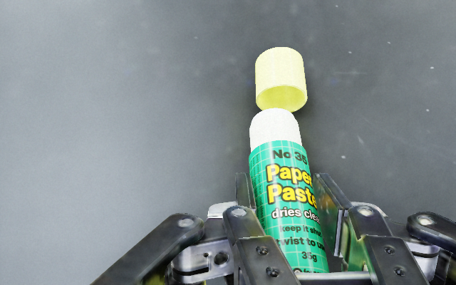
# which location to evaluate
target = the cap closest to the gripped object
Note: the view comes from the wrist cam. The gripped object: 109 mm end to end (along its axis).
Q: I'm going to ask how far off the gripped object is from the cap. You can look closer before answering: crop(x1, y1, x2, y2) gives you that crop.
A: crop(130, 0, 400, 270)
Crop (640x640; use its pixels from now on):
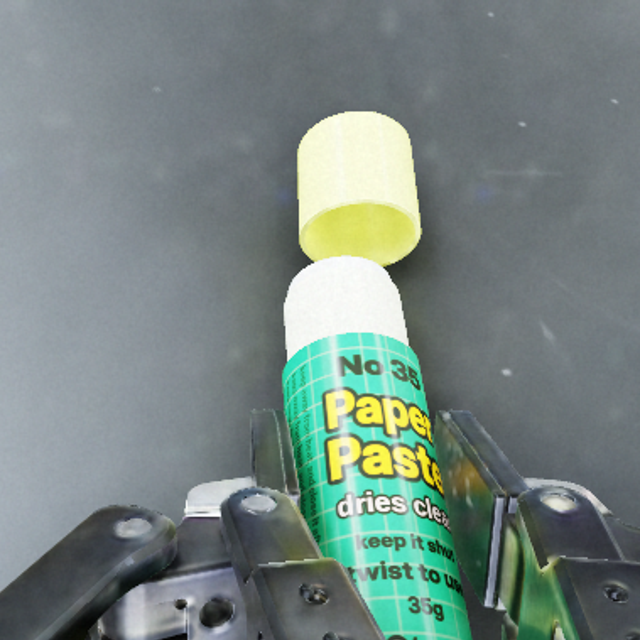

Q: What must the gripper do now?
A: Swing the gripped object's back end 3.4° left and 9.1° away from the camera, pivoting on its leading end. Shift the gripped object 5.6 mm right and 4.4 mm away from the camera. Then slide it straight in.

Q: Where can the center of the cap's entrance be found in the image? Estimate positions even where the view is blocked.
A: (359, 237)

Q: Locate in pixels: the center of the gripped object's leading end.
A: (339, 290)

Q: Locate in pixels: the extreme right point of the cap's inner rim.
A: (415, 233)

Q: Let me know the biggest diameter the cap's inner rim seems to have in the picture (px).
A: 111 px

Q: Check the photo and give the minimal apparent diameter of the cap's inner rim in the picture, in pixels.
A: 64 px

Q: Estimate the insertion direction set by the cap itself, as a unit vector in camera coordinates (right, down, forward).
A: [0.02, -0.87, 0.49]

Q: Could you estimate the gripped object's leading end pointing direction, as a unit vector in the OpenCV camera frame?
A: [-0.01, -0.78, 0.62]

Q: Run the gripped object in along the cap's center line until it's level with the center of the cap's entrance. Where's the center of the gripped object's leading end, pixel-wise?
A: (336, 229)

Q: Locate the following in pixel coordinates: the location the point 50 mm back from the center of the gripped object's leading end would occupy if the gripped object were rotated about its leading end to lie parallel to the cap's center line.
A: (349, 493)
